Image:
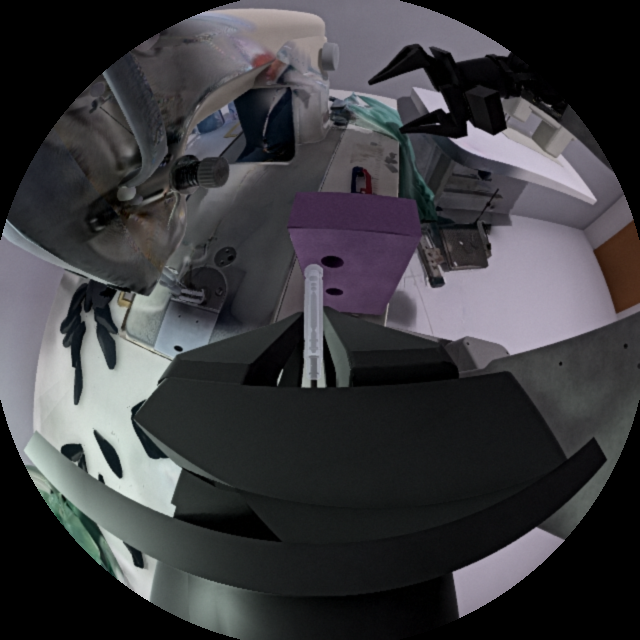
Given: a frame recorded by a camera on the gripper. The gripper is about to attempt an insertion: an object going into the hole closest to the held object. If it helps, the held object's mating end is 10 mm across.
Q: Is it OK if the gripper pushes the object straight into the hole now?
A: Not yet. Tilt the object's tail end 6.9 degrees to the left, pivoting on its leading end. Shift the object 10 mm to the right and 5 mm nearer to the camera. Then push it straight in.
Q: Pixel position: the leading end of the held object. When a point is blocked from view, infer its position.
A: (313, 267)
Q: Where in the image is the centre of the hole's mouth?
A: (332, 262)
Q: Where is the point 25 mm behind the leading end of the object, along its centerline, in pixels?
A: (313, 310)
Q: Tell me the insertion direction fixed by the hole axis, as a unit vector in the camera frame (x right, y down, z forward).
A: [0.11, -0.95, 0.28]
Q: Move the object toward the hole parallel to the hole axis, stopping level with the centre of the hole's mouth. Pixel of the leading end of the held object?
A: (314, 264)
